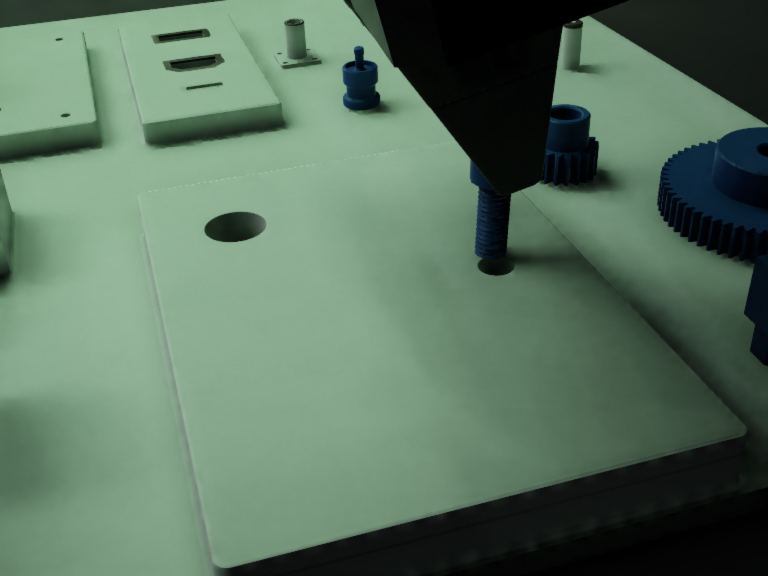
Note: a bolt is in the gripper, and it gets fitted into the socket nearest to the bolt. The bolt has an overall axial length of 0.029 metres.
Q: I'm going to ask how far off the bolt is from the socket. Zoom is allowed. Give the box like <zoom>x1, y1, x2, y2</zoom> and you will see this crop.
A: <zoom>420, 150, 550, 280</zoom>
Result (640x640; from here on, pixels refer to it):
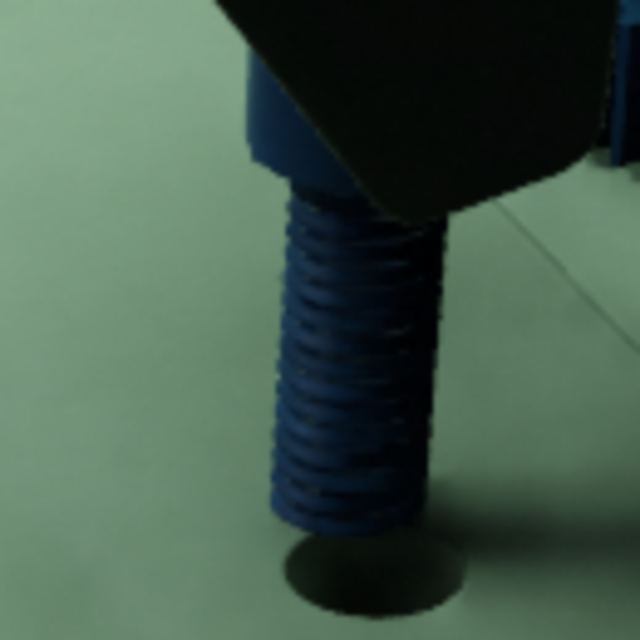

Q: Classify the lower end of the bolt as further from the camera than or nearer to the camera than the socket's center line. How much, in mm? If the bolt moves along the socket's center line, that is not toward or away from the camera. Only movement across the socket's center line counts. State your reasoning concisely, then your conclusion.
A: Lower end at [347, 500], socket at [375, 568]
Gap along the axis ≈ 1.1 mm
Pushed straight in, it lands at [346, 519]
Its miss has a component of 48.9 px further from the camera
Scale that way ≈ 10.08 px/mm
Offset = 48.9 / 10.08 = 4.9 mm
Final answer: 4.9 mm further

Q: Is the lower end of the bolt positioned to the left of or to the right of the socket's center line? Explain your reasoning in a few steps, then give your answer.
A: Lower end at [347, 500], socket at [375, 568]
Gap along the axis ≈ 1.1 mm
Pushed straight in, it lands at [346, 519]
Its miss has a component of 29.7 px to the left
Scale that way ≈ 19.55 px/mm
Offset = 29.7 / 19.55 = 1.5 mm
Final answer: Left

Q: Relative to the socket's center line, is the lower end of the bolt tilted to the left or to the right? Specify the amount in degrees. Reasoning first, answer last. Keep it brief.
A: Lower end at [347, 500]
10 mm back along its center line: [358, 329]
If it were straight, that would be at [351, 330]
The difference has a component of 6.1 px to the right
At about 19.86 px/mm, that's 6.1 / 19.86 = 0.3 mm
Its top leans asin(0.3 / 10) = 2° that way, so its lower end points to the left
Final answer: 2° left

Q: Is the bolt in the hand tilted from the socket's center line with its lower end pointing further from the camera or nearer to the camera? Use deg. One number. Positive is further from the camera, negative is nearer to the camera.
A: -1

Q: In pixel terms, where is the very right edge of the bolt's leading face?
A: [427, 504]

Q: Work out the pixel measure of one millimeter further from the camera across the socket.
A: 10.2

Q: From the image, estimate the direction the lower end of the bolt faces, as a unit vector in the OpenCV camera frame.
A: [0.00, 0.84, 0.54]

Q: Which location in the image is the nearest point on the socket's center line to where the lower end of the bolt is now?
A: [375, 549]
